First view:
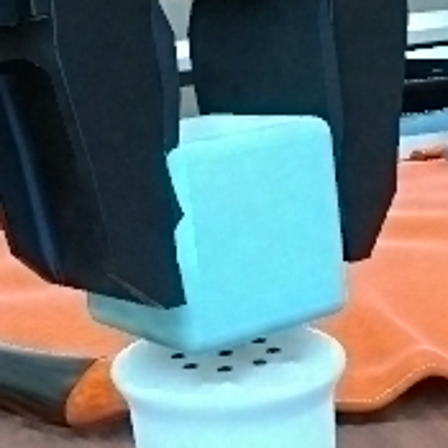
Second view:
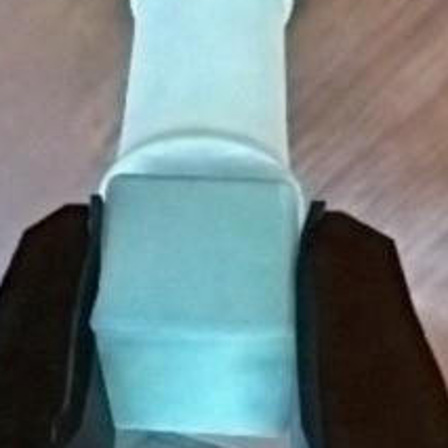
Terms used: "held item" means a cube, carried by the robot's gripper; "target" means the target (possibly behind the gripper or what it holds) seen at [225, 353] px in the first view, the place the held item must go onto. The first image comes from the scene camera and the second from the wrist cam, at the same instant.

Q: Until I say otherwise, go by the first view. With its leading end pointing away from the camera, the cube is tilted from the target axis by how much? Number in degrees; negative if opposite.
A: -1

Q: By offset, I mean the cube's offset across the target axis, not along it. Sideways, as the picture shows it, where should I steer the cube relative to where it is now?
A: Further right

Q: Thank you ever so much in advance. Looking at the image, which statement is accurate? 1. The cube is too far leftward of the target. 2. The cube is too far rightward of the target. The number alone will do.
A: 1

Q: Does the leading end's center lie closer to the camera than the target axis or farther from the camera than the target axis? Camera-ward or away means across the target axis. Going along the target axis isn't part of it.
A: farther

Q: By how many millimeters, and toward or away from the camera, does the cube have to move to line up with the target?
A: 1.7 mm toward the camera.

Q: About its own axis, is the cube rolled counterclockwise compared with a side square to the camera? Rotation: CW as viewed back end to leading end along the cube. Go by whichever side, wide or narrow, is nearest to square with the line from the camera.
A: yes

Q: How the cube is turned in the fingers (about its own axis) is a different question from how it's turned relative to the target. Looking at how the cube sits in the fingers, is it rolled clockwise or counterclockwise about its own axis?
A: clockwise
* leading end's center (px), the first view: (214, 319)
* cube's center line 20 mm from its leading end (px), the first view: (198, 166)
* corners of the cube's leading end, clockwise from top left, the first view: (84, 324), (233, 284), (355, 314), (191, 363)
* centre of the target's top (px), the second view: (200, 212)
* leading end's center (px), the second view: (200, 227)
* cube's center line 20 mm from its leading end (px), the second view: (195, 355)
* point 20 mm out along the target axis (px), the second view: (194, 336)
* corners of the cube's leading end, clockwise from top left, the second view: (107, 166), (297, 173), (284, 281), (116, 274)
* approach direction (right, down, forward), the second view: [0.08, -0.73, 0.68]
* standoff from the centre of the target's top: 4.0 mm
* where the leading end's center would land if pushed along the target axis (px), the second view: (202, 204)
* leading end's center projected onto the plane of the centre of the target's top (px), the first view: (218, 349)

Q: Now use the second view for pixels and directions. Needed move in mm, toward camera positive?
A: -1.9 mm

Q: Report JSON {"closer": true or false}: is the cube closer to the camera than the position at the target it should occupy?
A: {"closer": true}
